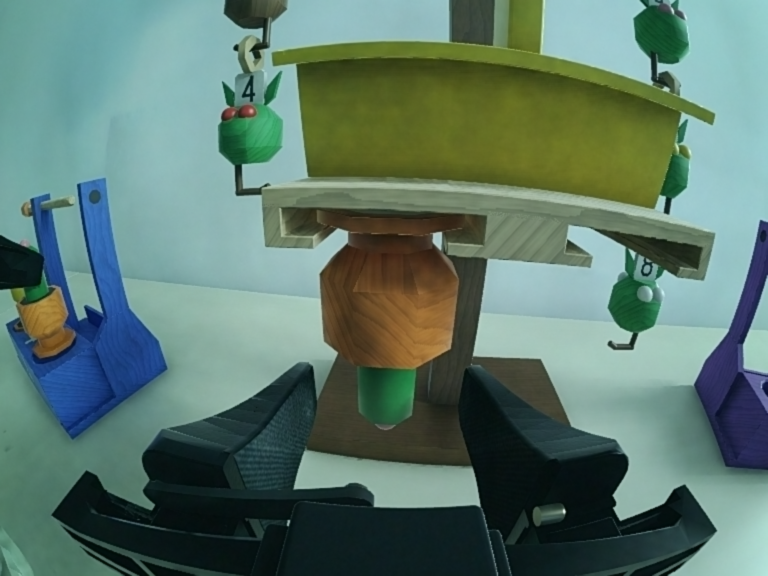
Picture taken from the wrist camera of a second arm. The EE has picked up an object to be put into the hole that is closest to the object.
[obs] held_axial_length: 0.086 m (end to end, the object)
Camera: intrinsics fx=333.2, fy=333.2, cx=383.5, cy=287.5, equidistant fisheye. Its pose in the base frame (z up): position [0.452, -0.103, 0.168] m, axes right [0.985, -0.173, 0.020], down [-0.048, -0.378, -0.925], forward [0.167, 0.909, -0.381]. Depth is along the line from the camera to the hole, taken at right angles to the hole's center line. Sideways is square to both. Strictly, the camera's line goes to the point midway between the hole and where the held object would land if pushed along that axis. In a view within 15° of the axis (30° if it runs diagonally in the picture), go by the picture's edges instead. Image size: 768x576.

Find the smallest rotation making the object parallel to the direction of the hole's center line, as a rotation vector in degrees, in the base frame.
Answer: [0, 0, 0]
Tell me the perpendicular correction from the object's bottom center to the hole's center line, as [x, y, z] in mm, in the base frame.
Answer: [-2.9, -0.6, 0.0]
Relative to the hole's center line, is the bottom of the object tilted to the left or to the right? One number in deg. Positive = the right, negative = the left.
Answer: 0.3
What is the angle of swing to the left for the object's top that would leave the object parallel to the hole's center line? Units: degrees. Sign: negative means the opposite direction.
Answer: -0.3
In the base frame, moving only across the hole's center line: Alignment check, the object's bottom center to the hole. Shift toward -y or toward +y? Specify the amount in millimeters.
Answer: 1 mm -y
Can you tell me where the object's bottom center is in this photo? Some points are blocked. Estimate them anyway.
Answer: [54, 344]
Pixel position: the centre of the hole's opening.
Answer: [53, 348]
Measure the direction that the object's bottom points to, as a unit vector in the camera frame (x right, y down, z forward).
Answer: [-0.02, 0.92, 0.38]
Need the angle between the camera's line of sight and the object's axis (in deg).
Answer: 69.5
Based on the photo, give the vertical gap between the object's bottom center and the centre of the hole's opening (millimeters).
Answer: 3
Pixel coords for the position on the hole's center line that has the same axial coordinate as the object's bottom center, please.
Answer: [52, 344]
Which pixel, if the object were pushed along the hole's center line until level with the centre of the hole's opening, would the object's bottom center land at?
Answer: [56, 347]
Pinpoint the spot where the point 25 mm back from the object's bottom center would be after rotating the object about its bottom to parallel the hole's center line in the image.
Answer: [44, 316]
